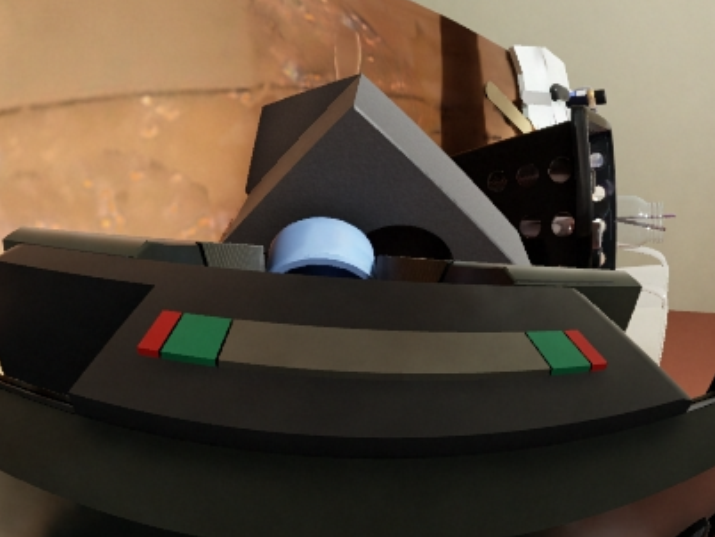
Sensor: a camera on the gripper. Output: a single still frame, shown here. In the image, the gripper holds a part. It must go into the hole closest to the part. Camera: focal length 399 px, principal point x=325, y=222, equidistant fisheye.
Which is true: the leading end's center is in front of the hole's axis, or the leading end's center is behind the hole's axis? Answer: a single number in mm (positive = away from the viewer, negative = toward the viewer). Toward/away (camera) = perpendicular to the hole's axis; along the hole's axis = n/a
-4.6
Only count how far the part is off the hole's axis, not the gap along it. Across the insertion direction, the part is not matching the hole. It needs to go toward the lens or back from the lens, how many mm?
Back from the lens, 4.6 mm.
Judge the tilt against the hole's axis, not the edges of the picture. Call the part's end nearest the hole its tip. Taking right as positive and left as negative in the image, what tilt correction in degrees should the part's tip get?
7°
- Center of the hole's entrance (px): x=399, y=271
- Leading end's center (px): x=321, y=256
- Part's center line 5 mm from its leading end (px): x=320, y=267
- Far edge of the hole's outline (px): x=391, y=309
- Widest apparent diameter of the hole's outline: 110 px
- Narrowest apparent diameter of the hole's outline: 84 px
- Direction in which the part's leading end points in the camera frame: [0.02, -0.59, 0.81]
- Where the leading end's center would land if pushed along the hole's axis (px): x=322, y=251
